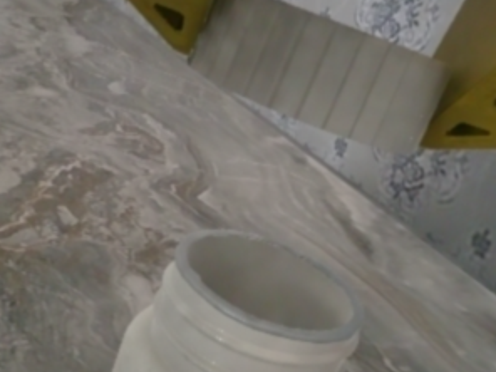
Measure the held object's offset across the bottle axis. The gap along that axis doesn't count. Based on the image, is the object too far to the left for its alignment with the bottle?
Yes
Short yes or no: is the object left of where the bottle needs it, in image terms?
Yes
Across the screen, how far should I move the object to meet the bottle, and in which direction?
6.2 mm to the right
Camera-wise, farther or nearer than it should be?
Farther
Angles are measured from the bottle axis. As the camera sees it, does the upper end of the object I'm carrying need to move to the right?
No
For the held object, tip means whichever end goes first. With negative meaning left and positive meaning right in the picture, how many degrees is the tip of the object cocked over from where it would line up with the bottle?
-3°
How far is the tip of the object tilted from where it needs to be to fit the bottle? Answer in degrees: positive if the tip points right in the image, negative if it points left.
-3°
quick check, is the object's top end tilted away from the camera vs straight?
yes
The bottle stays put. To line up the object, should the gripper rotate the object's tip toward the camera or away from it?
Rotate the tip 7° away from the camera.
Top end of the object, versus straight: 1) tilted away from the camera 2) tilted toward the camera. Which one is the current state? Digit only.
1
